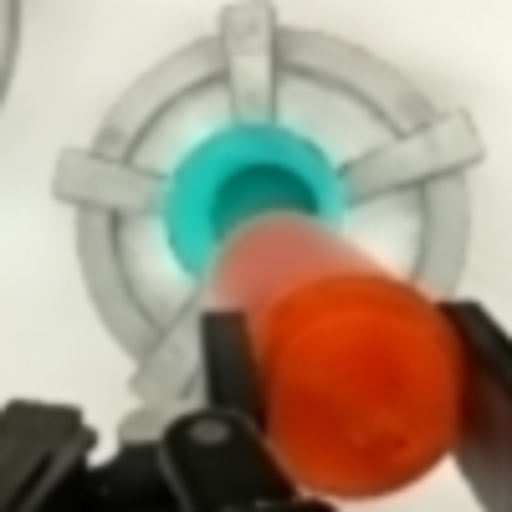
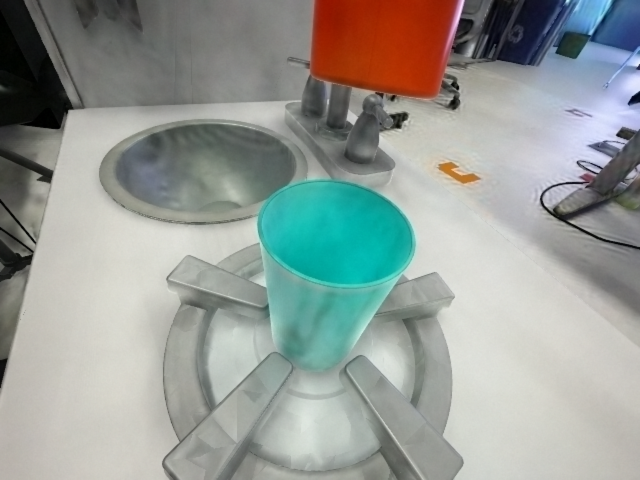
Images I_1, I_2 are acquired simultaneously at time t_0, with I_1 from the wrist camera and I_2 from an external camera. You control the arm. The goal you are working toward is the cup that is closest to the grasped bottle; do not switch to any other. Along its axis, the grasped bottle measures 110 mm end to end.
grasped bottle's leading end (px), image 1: (282, 283)
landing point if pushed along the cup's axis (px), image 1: (285, 278)
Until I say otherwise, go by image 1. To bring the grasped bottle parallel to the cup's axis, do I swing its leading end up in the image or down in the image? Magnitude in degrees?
down, 12 degrees
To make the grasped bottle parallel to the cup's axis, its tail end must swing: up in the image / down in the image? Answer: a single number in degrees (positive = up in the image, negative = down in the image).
12
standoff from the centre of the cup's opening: 33.2 mm
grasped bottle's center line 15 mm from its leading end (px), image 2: (386, 21)
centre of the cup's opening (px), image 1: (253, 212)
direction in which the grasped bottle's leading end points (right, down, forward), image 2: [-0.15, 0.85, 0.51]
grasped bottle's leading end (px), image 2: (371, 88)
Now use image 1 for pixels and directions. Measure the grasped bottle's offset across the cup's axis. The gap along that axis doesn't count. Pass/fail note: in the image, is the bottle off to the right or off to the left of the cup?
Off to the right
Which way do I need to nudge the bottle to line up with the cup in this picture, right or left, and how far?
Left, 8.5 mm
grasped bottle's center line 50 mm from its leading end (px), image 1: (309, 349)
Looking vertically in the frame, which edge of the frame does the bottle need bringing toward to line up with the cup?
The top edge
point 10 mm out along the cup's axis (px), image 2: (343, 196)
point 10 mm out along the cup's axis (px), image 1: (251, 211)
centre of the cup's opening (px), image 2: (337, 222)
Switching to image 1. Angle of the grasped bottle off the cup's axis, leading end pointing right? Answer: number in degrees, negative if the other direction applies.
-7
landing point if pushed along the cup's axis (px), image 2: (348, 188)
